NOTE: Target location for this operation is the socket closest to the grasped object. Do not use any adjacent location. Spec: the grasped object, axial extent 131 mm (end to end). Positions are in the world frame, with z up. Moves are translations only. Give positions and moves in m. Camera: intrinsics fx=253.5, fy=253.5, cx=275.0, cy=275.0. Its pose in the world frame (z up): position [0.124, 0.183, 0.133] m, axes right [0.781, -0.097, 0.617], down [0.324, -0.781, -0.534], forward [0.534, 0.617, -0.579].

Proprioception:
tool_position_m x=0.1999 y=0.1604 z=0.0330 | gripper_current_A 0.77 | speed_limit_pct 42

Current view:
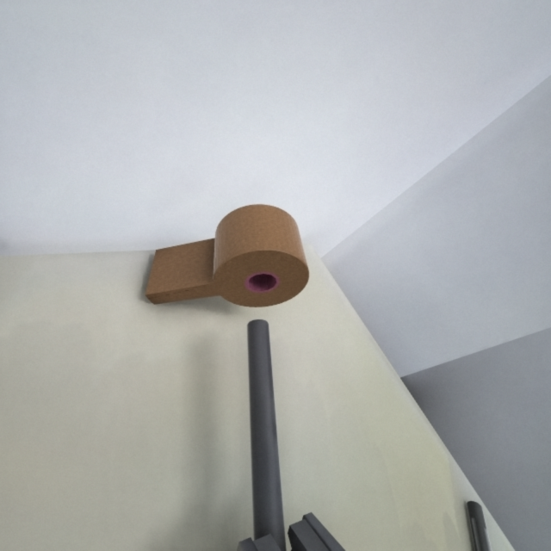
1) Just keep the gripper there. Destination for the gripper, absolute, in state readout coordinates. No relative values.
x=0.1999 y=0.1604 z=0.0330
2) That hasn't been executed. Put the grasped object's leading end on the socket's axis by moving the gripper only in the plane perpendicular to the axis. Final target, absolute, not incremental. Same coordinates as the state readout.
x=0.1993 y=0.1604 z=0.0404
